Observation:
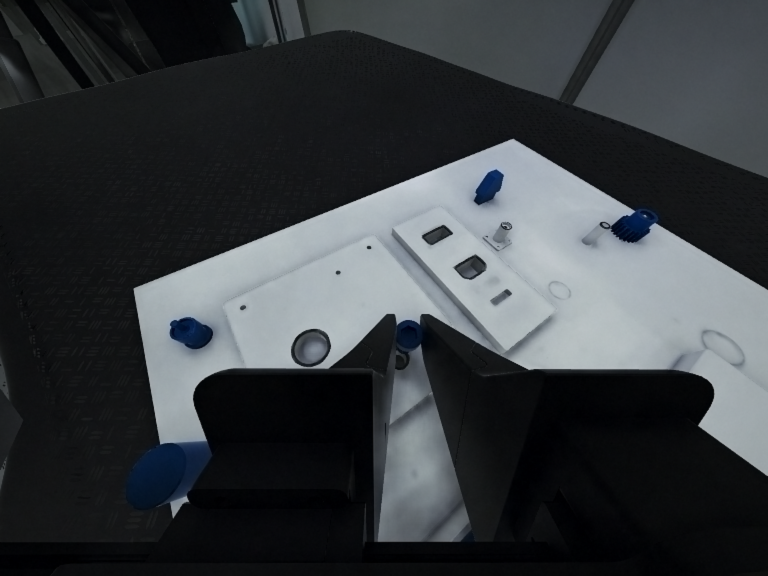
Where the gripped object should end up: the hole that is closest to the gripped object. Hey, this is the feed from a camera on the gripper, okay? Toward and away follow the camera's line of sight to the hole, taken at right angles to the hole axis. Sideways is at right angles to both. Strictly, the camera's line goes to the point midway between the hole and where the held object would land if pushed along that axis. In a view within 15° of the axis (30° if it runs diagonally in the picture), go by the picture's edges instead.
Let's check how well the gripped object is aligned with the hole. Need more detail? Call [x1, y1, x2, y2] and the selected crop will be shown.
[360, 300, 460, 400]
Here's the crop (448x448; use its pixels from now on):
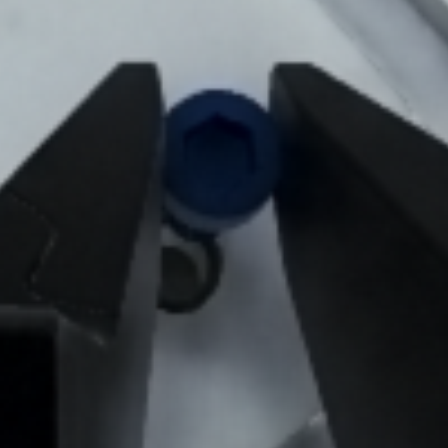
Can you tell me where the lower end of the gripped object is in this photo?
(196, 207)
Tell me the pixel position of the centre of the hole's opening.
(172, 260)
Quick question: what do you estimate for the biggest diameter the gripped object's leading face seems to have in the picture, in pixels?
70 px
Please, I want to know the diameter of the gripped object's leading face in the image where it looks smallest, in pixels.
66 px
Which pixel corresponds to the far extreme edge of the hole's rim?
(185, 226)
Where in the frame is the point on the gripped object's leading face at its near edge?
(184, 240)
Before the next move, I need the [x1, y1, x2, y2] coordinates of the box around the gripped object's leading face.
[162, 173, 230, 242]
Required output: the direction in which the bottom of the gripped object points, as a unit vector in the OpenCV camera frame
[-0.01, 0.42, 0.91]
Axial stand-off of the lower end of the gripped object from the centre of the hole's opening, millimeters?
6.3 mm
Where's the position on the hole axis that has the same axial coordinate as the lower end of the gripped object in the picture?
(177, 246)
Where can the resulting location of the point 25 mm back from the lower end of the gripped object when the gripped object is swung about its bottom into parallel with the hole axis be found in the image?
(224, 132)
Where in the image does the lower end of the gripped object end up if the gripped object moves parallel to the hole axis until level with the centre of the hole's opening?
(190, 222)
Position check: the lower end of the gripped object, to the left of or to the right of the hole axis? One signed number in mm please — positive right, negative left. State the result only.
0.5
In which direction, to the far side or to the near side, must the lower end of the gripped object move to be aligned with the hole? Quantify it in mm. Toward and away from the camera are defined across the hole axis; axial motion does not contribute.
near side, 5.3 mm
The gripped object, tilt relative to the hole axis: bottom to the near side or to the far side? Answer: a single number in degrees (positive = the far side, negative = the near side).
6.4
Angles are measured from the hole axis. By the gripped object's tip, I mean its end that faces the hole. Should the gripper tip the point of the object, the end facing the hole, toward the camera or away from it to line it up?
Toward the camera
